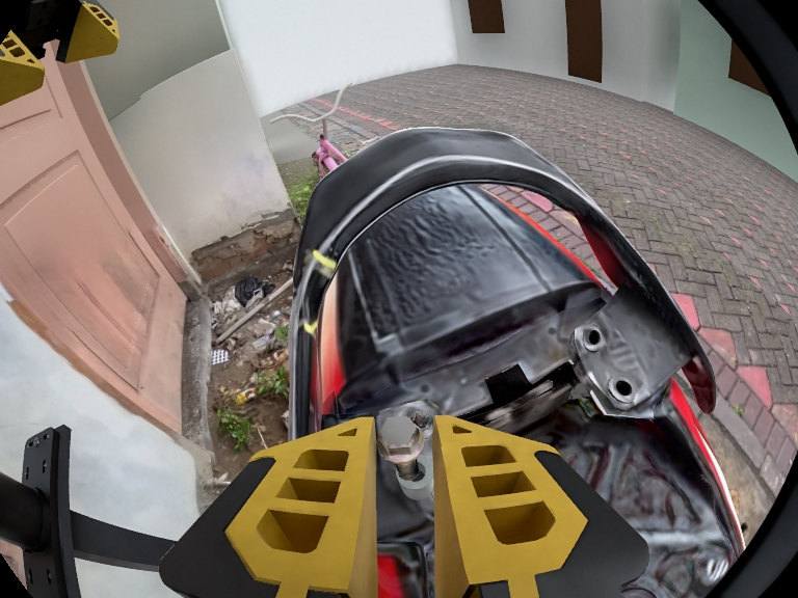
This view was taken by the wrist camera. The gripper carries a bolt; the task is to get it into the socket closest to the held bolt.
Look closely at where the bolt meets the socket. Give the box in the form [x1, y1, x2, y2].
[350, 410, 460, 520]
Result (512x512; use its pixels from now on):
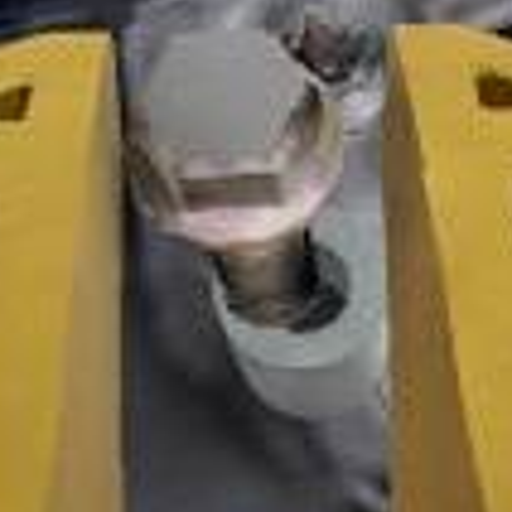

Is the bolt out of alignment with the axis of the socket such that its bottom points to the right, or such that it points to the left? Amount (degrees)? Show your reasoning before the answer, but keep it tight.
Bottom at [271, 290]
20 mm back along its center line: [240, 161]
If it were straight, that would be at [252, 220]
The difference has a component of 12.2 px to the left
At about 16.6 px/mm, that's 12.2 / 16.6 = 0.7 mm
Its back end leans asin(0.7 / 20) = 2° that way, so its bottom points to the right
So: Right, 2°

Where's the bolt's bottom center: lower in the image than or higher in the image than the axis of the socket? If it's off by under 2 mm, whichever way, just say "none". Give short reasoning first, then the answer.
Bottom at [271, 290], socket at [302, 284]
Gap along the axis ≈ 20.4 mm
Pushed straight in, it lands at [285, 339]
Its miss has a component of 54.3 px toward the bottom of the picture
Scale that way ≈ 11.12 px/mm
Offset = 54.3 / 11.12 = 4.9 mm
So: Lower

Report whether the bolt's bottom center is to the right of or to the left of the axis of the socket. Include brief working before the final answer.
Bottom at [271, 290], socket at [302, 284]
Gap along the axis ≈ 20.4 mm
Pushed straight in, it lands at [285, 339]
Its miss has a component of 17.3 px to the left
Scale that way ≈ 11.93 px/mm
Offset = 17.3 / 11.93 = 1.5 mm
So: Left

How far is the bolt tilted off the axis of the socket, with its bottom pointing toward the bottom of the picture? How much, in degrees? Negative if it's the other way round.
12
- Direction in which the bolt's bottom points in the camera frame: [0.12, 0.81, 0.58]
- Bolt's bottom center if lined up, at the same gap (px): [291, 226]
